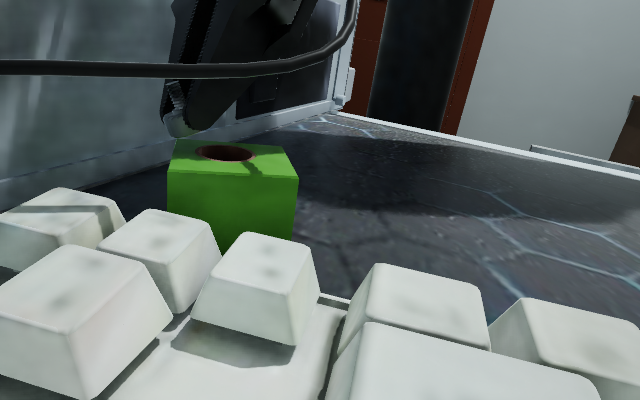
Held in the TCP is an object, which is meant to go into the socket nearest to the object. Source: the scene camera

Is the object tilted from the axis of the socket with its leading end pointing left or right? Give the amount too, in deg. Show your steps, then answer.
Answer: Leading end at (190,130)
10 mm back along its center line: (176,93)
If it were straight, that would be at (191,92)
The difference has a component of 15.4 px left
At about 4.14 px/mm, that's 15.4 / 4.14 = 3.7 mm
Its upper end leans asin(3.7 / 10) = 22° that way, so its leading end points right
So: right, 22 degrees
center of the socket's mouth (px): (225,152)
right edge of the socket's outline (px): (252,154)
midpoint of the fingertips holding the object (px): (177,134)
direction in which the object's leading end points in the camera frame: [0.22, 0.85, 0.47]
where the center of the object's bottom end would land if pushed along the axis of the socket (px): (190,149)
